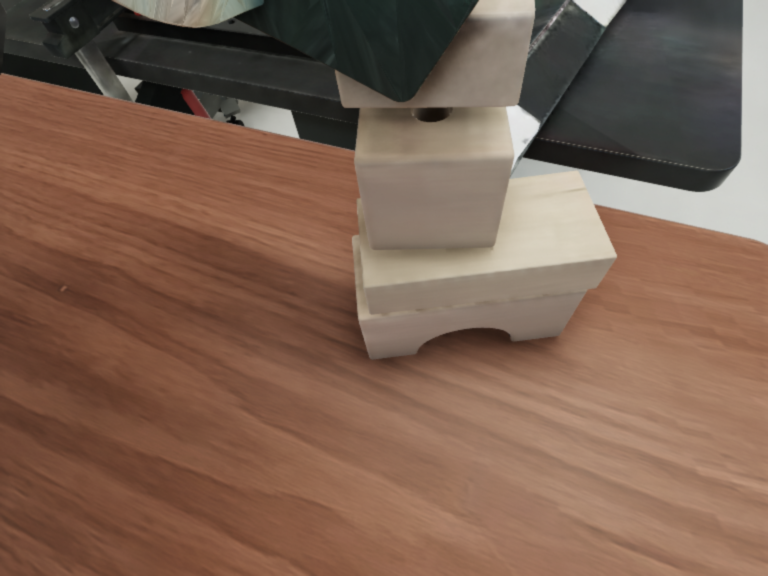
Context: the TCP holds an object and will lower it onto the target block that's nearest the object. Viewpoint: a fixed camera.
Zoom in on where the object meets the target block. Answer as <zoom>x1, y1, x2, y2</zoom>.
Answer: <zoom>210, 0, 540, 330</zoom>
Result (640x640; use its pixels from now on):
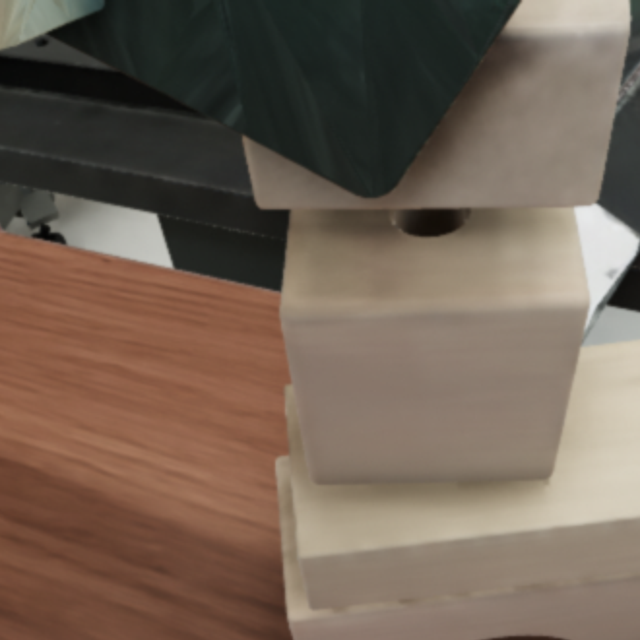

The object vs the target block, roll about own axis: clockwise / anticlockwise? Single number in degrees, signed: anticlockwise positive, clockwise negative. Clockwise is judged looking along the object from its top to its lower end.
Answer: -4

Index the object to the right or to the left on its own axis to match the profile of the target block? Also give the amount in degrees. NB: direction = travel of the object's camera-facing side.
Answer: 4 degrees right

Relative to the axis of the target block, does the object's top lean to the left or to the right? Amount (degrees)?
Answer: 0 degrees

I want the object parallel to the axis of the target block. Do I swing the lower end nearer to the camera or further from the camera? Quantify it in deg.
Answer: 0 degrees

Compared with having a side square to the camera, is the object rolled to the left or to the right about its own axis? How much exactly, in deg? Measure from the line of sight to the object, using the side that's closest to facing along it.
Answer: 3 degrees left

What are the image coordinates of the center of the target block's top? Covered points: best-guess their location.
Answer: [429, 210]

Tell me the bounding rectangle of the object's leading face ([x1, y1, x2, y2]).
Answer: [255, 20, 600, 213]

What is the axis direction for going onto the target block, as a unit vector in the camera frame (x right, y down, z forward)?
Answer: [0.09, 0.52, 0.85]

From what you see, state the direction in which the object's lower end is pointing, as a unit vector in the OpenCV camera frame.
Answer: [0.09, 0.51, 0.85]

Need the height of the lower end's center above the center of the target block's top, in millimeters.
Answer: 11.1

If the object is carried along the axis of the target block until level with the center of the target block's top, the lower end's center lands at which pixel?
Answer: [431, 213]
